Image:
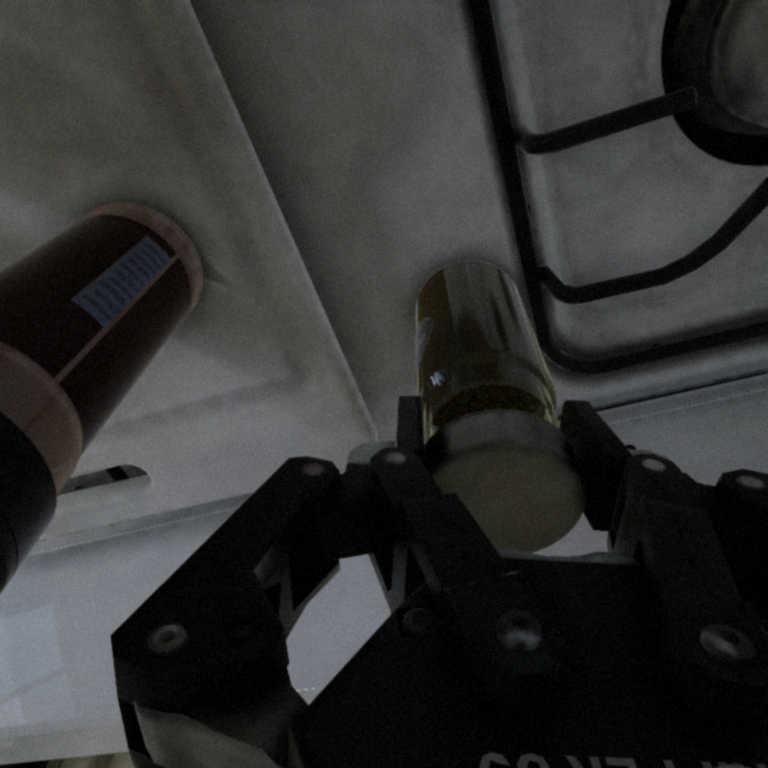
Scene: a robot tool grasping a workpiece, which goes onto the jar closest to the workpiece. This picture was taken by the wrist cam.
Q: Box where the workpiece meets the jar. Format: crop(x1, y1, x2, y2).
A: crop(390, 340, 660, 610)
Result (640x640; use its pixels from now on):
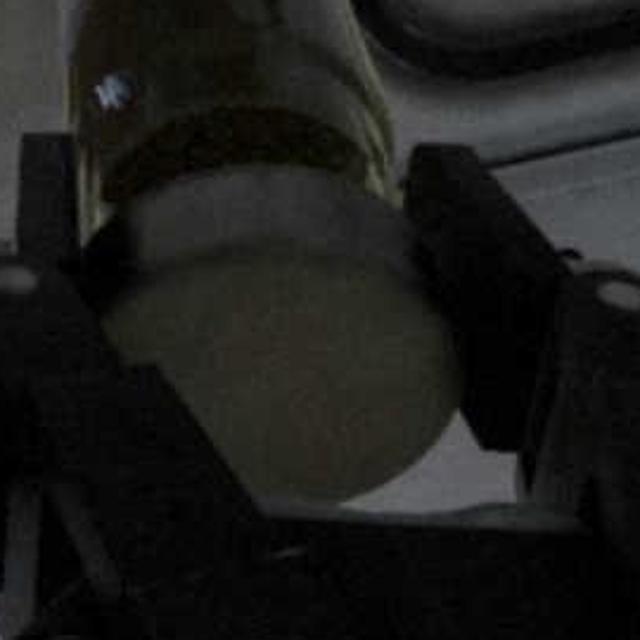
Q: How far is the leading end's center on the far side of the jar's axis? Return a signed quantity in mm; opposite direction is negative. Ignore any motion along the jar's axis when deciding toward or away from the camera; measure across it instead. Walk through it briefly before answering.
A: Leading end at x=249, y=310, jar at x=238, y=223
Gap along the axis ≈ 11.1 mm
Pushed straight on, it lands at x=238, y=251
Its miss has a component of 27.0 px farther from the camera
Scale that way ≈ 5.88 px/mm
Offset = 27.0 / 5.88 = 4.6 mm
Answer: 4.6
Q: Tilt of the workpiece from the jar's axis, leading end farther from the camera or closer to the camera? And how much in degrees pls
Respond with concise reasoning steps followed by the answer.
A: If it were straight, the workpiece would be seen about 44° from end-on
It's seen about 43° from end-on
Its back end leans 44 - 43 = 1° closer to the camera, so its leading end points farther from the camera
Answer: farther, 1 degree
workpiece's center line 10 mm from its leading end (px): x=258, y=370
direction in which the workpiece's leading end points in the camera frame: [0.06, -0.56, 0.83]
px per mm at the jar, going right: 7.9
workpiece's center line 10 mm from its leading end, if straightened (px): x=259, y=370
